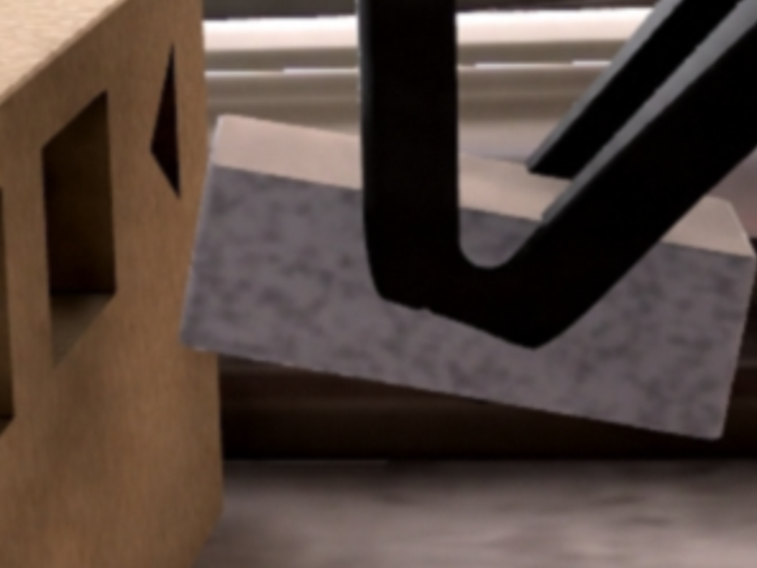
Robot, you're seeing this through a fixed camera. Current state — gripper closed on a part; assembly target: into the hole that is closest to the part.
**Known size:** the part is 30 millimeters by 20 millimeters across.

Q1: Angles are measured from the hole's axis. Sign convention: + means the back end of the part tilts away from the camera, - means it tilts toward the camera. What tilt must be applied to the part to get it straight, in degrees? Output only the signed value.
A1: -10
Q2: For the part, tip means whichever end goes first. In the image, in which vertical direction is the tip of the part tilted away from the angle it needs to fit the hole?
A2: Up
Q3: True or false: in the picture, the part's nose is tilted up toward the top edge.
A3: True
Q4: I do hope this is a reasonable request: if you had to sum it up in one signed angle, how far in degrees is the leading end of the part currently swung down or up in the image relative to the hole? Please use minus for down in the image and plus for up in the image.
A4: +10°
